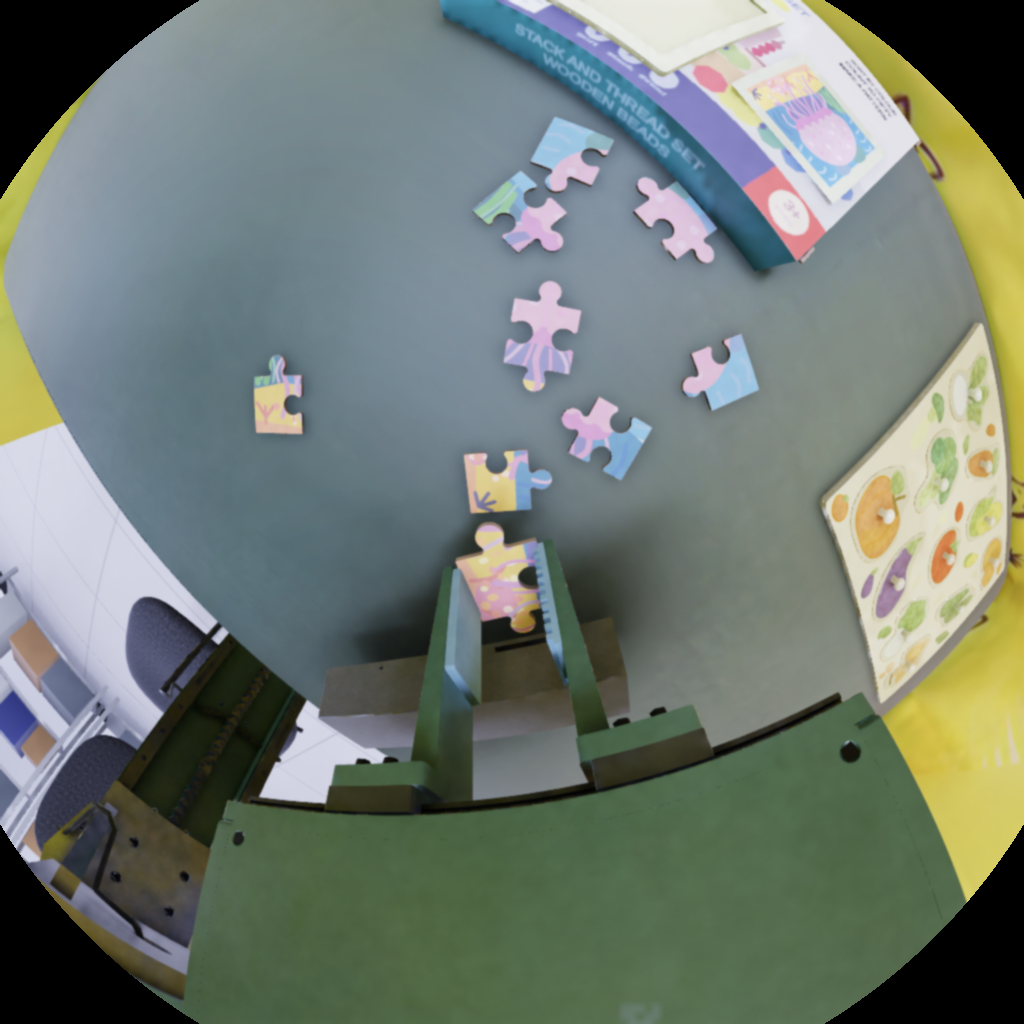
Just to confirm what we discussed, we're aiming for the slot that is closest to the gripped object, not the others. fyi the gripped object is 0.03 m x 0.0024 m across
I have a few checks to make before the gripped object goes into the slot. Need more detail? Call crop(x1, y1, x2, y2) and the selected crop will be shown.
crop(440, 480, 690, 730)
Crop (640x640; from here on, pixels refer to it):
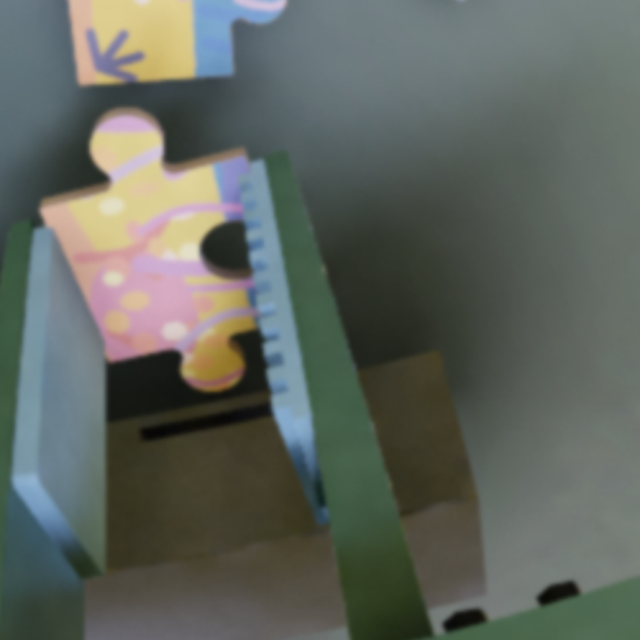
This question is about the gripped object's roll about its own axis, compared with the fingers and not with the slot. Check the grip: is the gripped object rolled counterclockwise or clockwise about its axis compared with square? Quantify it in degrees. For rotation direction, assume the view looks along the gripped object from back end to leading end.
1° clockwise
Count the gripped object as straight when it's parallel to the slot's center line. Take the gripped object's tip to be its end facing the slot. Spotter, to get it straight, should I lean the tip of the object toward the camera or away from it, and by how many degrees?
Away from the camera, 13°
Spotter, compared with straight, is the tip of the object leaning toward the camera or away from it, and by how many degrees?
Toward the camera, 13°
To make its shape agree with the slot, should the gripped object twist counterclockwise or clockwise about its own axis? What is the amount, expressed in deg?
0°
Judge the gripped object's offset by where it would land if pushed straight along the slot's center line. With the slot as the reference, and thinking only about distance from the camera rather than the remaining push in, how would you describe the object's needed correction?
Further from the camera
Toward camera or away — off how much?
9.8 mm toward the camera.
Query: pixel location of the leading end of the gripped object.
(221, 385)
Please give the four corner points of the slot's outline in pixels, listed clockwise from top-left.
(138, 428), (301, 395), (303, 408), (139, 442)
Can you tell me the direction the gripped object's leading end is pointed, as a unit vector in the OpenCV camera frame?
[0.29, 0.86, 0.43]
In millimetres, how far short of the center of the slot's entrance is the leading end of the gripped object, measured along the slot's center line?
23.4 mm
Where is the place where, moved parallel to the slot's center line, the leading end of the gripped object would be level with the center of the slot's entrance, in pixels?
(252, 454)
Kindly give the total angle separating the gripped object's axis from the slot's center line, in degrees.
13
